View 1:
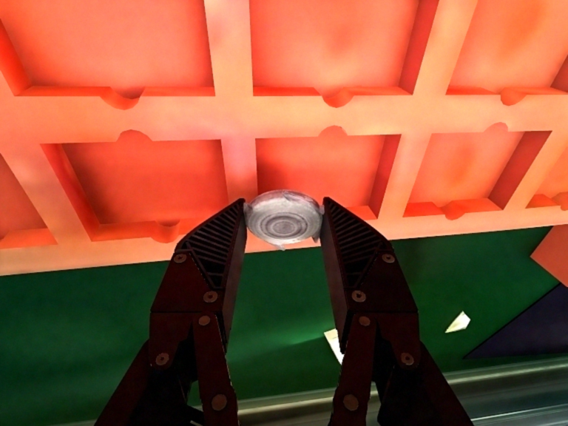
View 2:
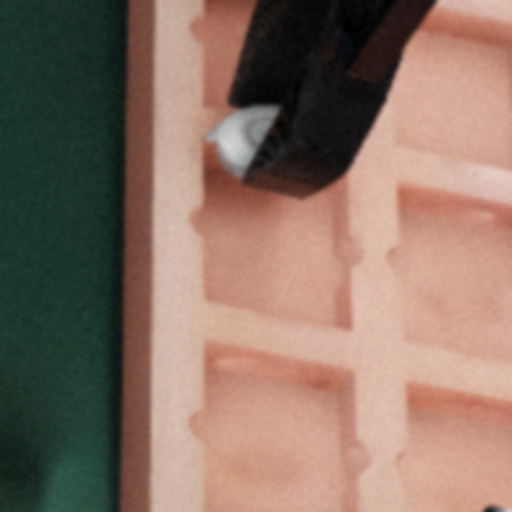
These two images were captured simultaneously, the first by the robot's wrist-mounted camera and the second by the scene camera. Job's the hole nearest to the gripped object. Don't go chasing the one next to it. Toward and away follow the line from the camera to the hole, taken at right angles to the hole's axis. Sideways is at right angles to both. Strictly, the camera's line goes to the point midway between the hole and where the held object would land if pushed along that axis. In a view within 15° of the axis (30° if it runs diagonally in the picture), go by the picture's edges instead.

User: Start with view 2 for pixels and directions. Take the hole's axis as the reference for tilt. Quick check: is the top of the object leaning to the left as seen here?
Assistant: Yes.
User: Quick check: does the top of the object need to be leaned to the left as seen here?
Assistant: No.
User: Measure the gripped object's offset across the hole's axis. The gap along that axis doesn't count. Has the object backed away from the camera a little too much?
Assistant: Yes
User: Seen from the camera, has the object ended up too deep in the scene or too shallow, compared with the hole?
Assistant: Too deep
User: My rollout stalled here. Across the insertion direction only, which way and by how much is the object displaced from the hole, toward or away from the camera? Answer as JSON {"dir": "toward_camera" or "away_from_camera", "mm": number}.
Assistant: {"dir": "away_from_camera", "mm": 20.9}
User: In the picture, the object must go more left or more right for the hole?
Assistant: More right
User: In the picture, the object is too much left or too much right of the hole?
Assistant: Too much left
